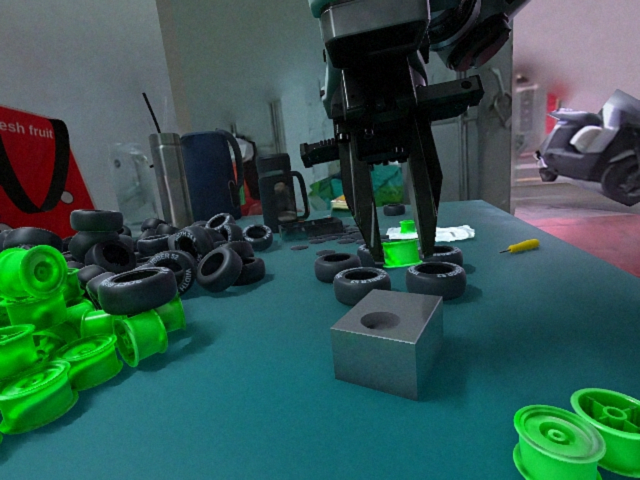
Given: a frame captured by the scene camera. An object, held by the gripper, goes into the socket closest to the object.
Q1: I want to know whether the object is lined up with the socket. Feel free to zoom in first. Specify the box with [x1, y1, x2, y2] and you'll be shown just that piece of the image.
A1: [350, 210, 490, 350]
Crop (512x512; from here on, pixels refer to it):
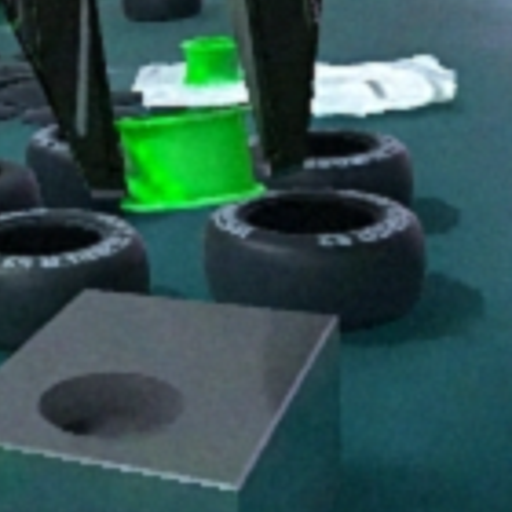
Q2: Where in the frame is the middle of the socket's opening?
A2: [110, 402]
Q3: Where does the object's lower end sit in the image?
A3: [192, 199]
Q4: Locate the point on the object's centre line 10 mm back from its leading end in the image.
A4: [182, 130]
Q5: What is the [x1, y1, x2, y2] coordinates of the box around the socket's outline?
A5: [38, 372, 184, 437]
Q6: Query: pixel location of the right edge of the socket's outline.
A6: [185, 402]
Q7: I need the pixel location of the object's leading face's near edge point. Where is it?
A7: [194, 207]
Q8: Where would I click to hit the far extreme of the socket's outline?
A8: [111, 372]
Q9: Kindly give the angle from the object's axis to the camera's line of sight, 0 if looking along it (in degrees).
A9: 84°
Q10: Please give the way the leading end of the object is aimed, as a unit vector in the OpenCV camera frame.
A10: [0.14, 0.99, 0.00]
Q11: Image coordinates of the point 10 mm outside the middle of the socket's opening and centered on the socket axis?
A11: [106, 340]
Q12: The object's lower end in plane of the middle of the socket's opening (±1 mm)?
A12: No
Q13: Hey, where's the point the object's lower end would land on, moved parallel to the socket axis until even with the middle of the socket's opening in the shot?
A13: [202, 399]
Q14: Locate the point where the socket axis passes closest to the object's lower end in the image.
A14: [97, 204]
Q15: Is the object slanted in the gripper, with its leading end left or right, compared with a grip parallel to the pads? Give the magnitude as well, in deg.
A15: 0°
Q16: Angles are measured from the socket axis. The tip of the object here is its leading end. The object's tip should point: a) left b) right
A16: a
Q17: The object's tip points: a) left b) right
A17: b
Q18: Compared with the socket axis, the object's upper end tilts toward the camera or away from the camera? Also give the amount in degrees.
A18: Away, 11°
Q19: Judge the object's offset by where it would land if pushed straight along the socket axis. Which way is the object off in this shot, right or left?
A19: It's off to the right.
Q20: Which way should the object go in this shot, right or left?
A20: It should go left.
